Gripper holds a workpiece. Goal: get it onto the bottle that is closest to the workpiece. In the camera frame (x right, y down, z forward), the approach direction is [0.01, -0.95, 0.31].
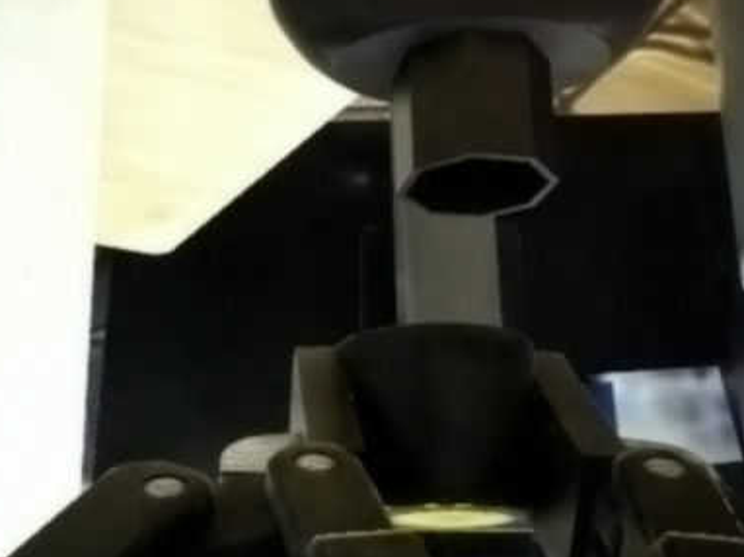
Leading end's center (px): (431, 351)
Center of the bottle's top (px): (476, 188)
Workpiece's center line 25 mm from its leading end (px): (438, 509)
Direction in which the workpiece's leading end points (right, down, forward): [0.01, -0.95, 0.31]
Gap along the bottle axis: 27 mm
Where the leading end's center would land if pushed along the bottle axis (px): (424, 195)
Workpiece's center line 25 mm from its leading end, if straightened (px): (437, 509)
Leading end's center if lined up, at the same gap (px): (485, 346)

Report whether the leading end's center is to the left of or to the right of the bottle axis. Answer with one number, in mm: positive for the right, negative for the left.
-9

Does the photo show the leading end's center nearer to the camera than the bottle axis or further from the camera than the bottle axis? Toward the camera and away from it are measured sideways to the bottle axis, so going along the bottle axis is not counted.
Further
